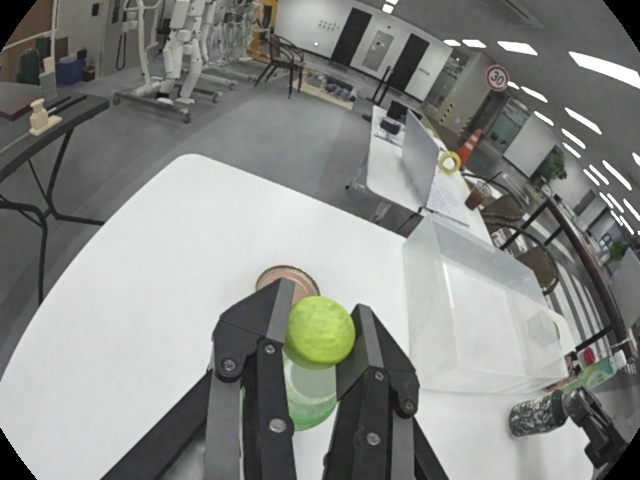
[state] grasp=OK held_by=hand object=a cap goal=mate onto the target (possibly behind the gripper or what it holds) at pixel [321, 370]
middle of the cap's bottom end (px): (313, 336)
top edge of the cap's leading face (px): (314, 305)
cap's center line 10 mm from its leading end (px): (321, 328)
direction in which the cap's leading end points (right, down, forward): [-0.33, 0.62, 0.71]
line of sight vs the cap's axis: 26°
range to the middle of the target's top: 12.9 cm
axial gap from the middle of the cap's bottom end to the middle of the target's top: 18.0 mm
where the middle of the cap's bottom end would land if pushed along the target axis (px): (301, 348)
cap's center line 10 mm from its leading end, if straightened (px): (321, 327)
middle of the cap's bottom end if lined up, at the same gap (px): (336, 360)

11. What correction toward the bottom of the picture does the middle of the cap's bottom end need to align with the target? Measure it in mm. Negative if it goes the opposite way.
+10.2

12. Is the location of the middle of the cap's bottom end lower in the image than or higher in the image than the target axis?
higher

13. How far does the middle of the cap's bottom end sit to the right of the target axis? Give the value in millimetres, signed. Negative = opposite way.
-10.5

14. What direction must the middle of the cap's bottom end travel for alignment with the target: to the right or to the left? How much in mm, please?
right, 10.5 mm

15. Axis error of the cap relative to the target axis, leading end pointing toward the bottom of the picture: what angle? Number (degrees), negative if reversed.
-2
